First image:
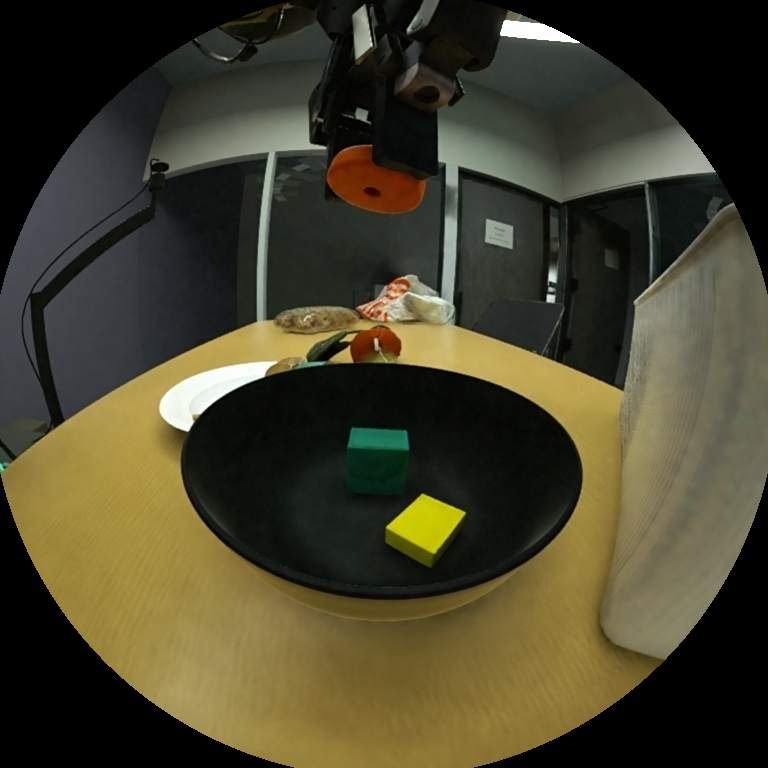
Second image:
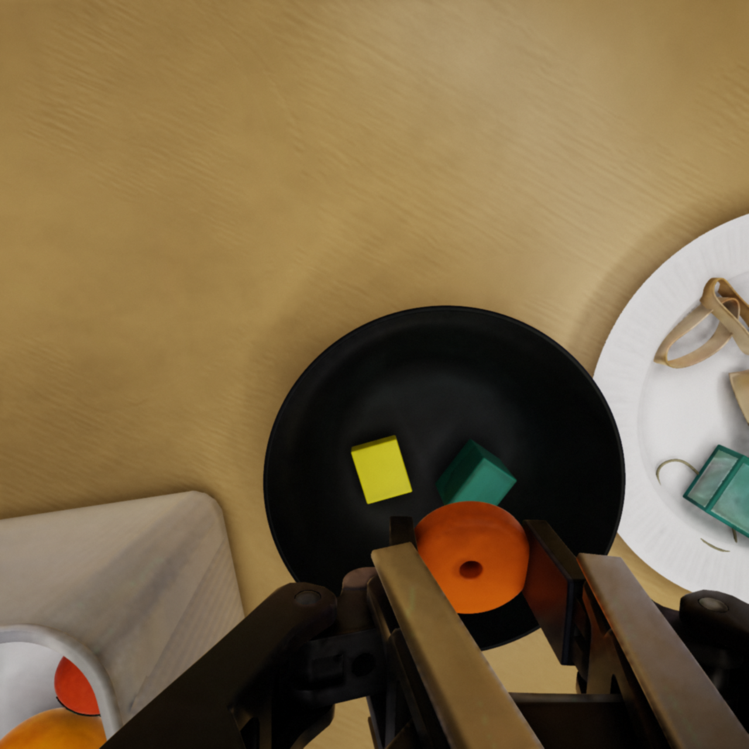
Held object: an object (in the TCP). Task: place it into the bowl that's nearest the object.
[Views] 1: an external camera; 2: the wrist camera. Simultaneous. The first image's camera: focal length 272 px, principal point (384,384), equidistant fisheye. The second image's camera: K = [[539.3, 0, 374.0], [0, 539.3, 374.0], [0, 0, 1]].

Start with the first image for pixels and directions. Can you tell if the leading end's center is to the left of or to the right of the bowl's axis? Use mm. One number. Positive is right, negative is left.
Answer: -8.6
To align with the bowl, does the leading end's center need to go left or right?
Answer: Right
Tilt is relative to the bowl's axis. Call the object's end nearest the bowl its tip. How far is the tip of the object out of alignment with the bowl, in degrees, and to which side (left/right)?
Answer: 13 degrees, left
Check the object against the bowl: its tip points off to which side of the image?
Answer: Left
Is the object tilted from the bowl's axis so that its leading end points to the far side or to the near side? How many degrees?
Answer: 10° to the near side
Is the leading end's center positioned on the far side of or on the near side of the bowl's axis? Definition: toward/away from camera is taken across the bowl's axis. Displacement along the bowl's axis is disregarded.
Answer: Near side
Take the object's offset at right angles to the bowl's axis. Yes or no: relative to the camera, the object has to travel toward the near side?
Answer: No
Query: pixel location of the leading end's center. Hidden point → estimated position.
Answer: (372,192)
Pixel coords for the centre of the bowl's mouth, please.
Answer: (384,409)
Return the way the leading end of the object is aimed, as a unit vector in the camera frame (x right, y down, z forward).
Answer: [-0.27, 0.95, 0.15]
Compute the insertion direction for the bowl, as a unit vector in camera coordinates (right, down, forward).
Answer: [-0.04, 0.95, 0.32]
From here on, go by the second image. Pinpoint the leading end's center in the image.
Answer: (466,546)
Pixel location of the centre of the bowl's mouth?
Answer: (443,488)
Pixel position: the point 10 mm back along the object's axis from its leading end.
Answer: (471,570)
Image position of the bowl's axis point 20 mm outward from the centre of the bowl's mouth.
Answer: (448,503)
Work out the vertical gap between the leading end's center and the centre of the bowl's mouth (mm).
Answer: 89.1
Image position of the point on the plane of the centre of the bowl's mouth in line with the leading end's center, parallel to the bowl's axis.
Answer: (437,463)
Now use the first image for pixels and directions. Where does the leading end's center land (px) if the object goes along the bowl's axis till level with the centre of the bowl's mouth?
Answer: (364,417)
